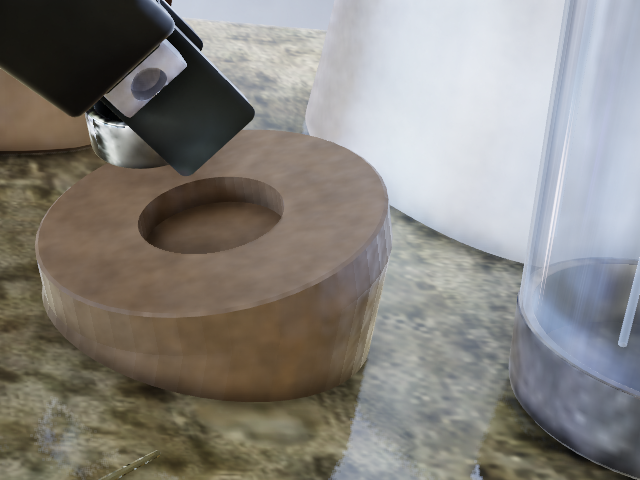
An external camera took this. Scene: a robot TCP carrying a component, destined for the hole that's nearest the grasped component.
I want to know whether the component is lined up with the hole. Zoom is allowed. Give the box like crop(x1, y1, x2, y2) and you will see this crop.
crop(20, 0, 390, 370)
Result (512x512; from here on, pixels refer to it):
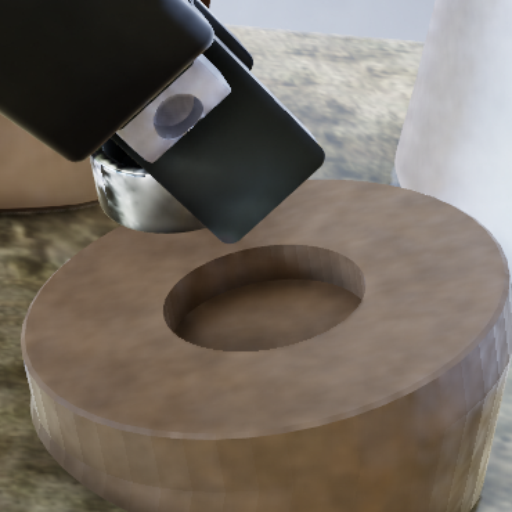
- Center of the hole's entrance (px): x=264, y=296
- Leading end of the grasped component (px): x=184, y=185
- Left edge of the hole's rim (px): x=163, y=314
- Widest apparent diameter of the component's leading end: 172 px
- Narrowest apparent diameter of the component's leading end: 93 px
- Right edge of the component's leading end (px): x=269, y=170
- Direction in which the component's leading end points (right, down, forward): [0.10, 0.79, 0.60]
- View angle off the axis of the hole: 60 deg
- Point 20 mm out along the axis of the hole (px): x=245, y=188
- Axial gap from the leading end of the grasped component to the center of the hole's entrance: 15.7 mm
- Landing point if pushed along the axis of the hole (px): x=199, y=267
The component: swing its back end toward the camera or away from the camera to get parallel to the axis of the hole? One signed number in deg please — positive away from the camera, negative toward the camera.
6
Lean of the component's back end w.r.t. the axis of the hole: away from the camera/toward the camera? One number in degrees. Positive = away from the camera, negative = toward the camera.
-6
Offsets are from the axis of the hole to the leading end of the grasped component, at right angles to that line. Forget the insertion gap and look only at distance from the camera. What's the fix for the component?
Move it toward the camera.
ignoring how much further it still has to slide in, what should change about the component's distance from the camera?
make it closer
